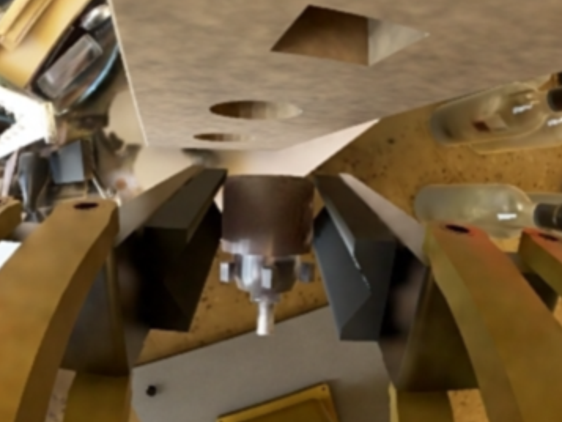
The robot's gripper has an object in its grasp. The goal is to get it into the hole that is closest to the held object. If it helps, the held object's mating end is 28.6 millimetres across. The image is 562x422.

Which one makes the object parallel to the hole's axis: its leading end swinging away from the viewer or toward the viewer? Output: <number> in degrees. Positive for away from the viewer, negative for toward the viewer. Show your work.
If it were straight, the object would be seen about 87° from end-on
It's seen about 86° from end-on
Its tail end leans 87 - 86 = 1° toward the viewer, so its leading end points away from the viewer
Answer: -1
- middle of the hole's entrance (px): (255, 111)
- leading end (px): (268, 177)
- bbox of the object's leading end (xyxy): [225, 174, 312, 180]
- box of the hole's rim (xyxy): [208, 100, 301, 119]
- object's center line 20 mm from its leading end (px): (267, 240)
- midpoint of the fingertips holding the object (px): (269, 201)
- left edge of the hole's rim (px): (209, 110)
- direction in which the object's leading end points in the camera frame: [0.02, -0.99, -0.10]
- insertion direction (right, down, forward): [0.03, -0.99, -0.12]
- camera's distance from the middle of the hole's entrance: 13.2 cm
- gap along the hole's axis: 21.4 mm
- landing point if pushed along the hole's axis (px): (270, 111)
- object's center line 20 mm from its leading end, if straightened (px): (267, 240)
